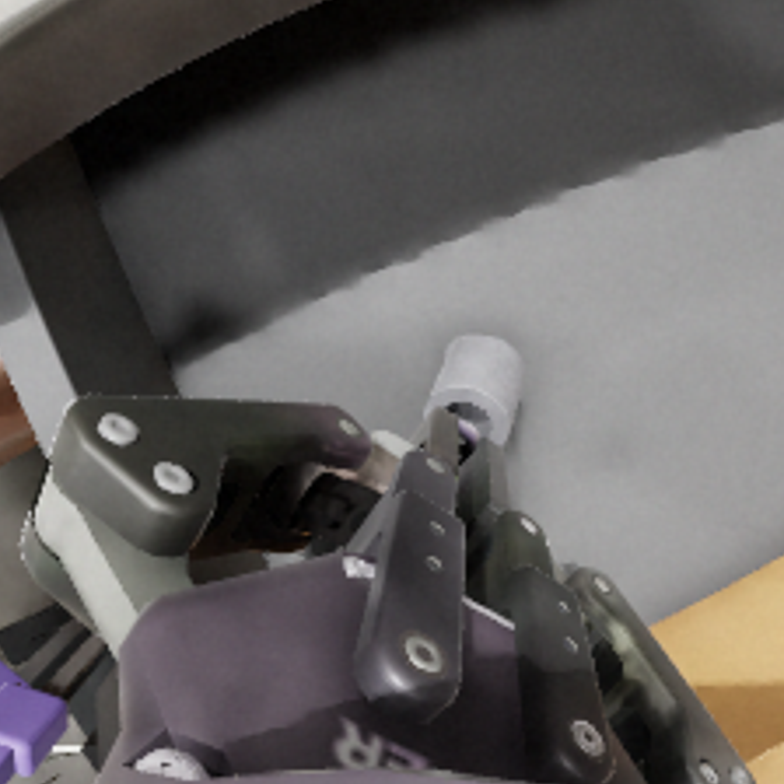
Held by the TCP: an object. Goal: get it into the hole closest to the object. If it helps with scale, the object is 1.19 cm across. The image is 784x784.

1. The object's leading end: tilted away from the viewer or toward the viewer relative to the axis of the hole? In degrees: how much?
Can't tell exactly from this view: somewhere between 19° toward and 9° away. A closer look or another angle would help.
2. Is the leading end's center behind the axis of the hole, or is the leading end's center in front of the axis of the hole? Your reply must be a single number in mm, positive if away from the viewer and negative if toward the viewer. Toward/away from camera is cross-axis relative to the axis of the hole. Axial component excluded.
+2
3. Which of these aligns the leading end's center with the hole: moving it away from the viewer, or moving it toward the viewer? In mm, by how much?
toward, 2 mm
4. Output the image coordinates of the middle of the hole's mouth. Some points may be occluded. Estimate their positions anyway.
(466, 423)
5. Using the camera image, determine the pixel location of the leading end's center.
(459, 432)
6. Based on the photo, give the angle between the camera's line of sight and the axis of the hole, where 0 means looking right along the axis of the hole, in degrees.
41°
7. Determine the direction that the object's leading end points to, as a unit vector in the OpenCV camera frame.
[0.31, -0.72, 0.62]
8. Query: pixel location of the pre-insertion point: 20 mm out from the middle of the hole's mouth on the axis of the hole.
(446, 473)
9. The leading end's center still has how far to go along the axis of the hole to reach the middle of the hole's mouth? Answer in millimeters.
2 mm
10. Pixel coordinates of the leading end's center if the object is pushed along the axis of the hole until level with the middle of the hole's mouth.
(461, 426)
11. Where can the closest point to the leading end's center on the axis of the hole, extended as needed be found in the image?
(463, 429)
